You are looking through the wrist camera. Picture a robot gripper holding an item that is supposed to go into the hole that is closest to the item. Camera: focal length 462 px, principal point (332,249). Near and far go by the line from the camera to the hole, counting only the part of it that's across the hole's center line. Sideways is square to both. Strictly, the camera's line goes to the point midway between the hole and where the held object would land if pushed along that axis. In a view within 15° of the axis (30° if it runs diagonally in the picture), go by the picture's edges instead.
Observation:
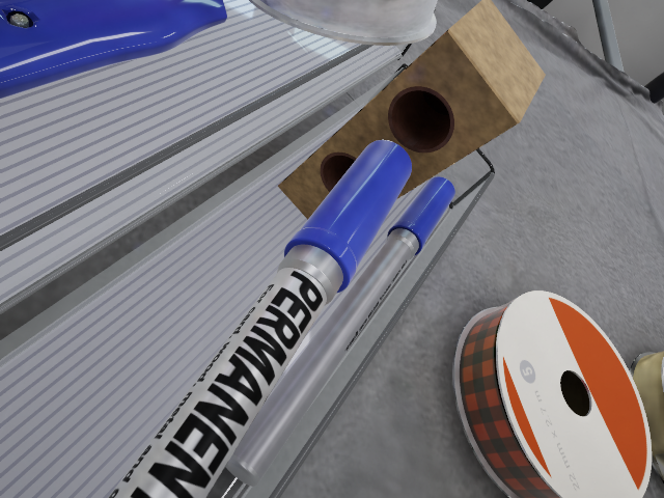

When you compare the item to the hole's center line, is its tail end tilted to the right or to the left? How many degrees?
right, 4°
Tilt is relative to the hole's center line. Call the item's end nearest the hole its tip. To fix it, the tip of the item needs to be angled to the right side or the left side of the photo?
It needs to be angled to the right side.
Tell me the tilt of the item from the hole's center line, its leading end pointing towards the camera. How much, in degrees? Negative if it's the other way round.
0
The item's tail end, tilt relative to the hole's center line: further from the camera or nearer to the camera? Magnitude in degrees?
0°
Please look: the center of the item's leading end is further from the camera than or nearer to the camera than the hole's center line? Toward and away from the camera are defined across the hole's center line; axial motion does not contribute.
further
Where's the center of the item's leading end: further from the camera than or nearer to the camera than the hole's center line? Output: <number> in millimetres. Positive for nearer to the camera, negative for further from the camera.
-6.6
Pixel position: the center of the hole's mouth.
(420,121)
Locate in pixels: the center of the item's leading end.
(387,162)
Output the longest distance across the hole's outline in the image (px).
62 px
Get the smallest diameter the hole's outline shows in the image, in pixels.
55 px
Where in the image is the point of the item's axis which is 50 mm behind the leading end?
(309,276)
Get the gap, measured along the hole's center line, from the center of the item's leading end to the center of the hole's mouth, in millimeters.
17.9 mm
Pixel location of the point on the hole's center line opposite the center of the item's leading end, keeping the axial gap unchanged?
(397,146)
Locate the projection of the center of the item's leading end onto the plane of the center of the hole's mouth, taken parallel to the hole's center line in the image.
(410,136)
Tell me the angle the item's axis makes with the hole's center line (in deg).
4°
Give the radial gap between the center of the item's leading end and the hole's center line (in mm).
6.6 mm
